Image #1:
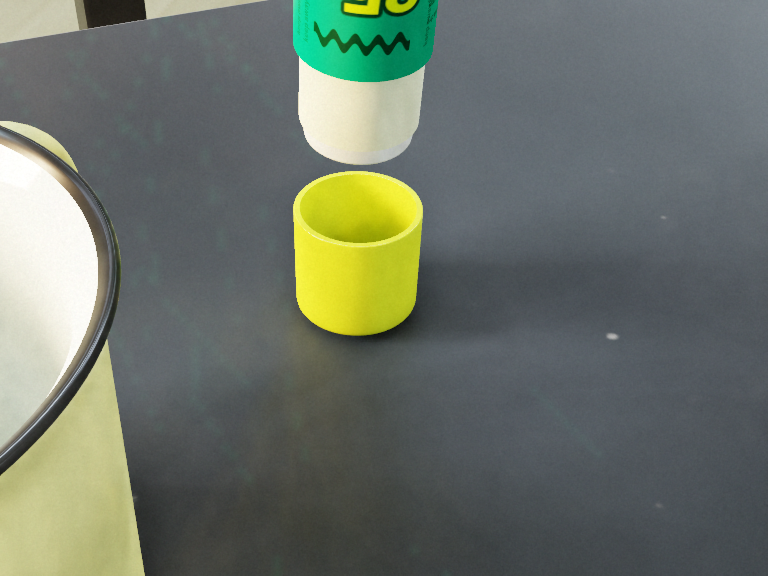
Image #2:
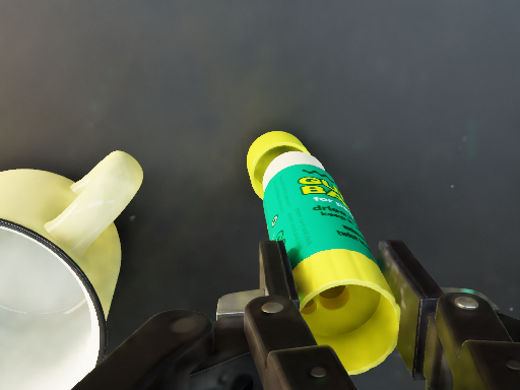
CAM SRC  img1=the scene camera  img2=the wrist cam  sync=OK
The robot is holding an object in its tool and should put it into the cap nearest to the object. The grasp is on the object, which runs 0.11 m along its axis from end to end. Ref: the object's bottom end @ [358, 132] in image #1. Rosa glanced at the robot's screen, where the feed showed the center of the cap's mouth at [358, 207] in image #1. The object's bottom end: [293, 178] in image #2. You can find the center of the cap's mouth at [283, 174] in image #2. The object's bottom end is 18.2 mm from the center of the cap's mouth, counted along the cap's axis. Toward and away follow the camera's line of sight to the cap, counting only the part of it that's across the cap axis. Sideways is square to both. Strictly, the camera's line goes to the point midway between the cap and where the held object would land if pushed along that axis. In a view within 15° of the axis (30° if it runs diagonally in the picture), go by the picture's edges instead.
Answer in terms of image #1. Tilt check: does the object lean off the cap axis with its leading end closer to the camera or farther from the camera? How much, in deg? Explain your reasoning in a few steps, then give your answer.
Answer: If it were straight, the object would be seen about 58° from end-on
It's seen about 53° from end-on
Its tail end leans 58 - 53 = 5° closer to the camera, so its leading end points farther from the camera
Answer: Farther, 5°
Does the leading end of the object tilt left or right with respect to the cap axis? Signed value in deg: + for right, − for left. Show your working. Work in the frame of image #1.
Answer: Leading end at [358, 132]
30 mm back along its center line: [364, 15]
If it were straight, that would be at [360, 9]
The difference has a component of 4.4 px right
At about 4.81 px/mm, that's 4.4 / 4.81 = 0.9 mm
Its tail end leans asin(0.9 / 30) = 2° that way, so its leading end points left
Answer: -2
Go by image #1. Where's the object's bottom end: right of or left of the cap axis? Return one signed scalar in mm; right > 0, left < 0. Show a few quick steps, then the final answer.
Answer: Leading end at [358, 132], cap at [358, 207]
Gap along the axis ≈ 18.2 mm
Pushed straight in, it lands at [356, 197]
Its miss has a component of 1.7 px left
Scale that way ≈ 4.21 px/mm
Offset = 1.7 / 4.21 = 0.4 mm
Answer: -0.4
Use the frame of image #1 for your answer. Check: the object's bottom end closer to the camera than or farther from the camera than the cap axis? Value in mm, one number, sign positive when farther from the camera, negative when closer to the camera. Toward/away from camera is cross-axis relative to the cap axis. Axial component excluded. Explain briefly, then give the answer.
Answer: Image #1: leading end at [358, 132], cap at [358, 207]
Image #2: leading end at [293, 178], cap at [283, 174]
Let g be the gap along the axis, d the offset away from image #1's camera, and s the offset to the right in image #1
s ≈ -0.4 mm
In image #1 it looks 17.0 mm out along the axis: 0.81 g + 0.59 d = 17.0
In image #2 it looks 3.0 mm across the axis (right is positive): 0.86 d + 0.51 s = 3.0
Solving: g = 18.3 mm, d = 3.7 mm
Answer: +3.7
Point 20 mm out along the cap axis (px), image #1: [359, 134]
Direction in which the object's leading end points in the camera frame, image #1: [-0.06, 0.70, 0.71]
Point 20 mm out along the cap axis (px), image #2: [289, 187]
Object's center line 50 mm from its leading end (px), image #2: [310, 228]
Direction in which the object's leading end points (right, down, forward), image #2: [-0.07, -0.38, 0.92]
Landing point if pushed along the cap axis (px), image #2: [287, 167]
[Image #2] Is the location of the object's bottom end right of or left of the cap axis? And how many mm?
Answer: Right, 3.1 mm
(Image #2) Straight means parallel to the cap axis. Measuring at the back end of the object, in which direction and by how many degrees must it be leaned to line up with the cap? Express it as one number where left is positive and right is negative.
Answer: -3°
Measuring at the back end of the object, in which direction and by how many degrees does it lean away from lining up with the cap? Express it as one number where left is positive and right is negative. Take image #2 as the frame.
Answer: +3°
